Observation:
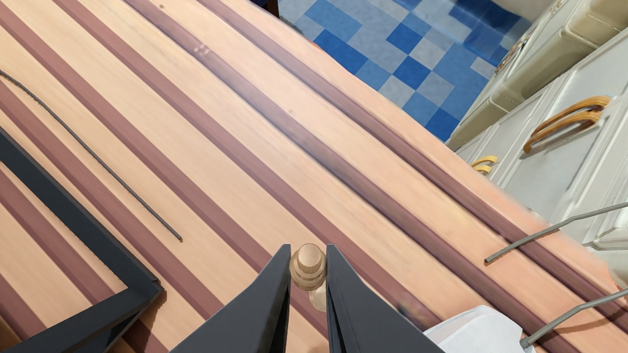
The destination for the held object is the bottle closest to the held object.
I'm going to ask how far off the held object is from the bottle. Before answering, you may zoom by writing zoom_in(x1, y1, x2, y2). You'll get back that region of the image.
zoom_in(250, 210, 370, 330)
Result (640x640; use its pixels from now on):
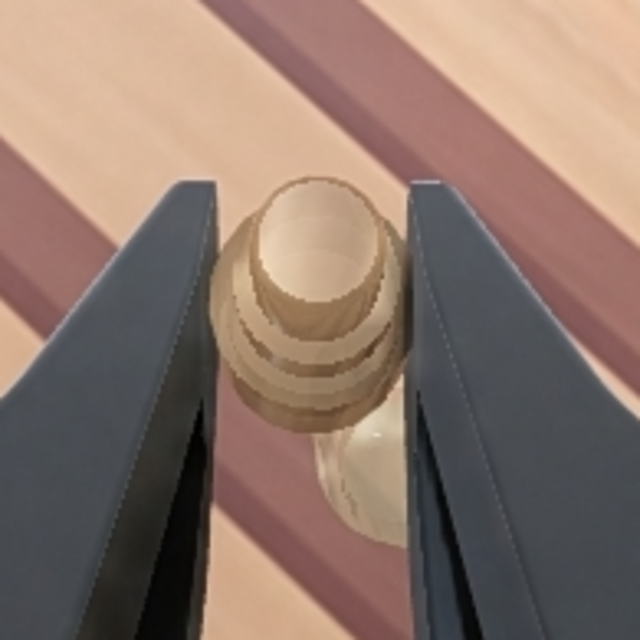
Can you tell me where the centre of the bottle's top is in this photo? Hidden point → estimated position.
(410,473)
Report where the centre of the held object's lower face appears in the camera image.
(313,332)
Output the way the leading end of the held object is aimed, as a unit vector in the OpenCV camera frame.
[-0.02, 0.47, 0.88]
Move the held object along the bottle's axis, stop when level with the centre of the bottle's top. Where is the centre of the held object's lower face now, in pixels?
(312,326)
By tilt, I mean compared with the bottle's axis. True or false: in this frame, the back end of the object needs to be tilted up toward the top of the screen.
False
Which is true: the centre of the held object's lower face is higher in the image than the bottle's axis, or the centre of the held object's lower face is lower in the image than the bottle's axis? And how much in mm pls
higher, 10.7 mm
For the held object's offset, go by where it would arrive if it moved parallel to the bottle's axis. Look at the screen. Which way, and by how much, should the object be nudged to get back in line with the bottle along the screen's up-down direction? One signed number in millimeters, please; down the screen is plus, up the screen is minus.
+10.7 mm
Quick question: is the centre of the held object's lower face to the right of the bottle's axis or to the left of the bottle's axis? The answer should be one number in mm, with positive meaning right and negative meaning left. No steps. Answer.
-7.5
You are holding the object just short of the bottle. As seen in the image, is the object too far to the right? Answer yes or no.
No
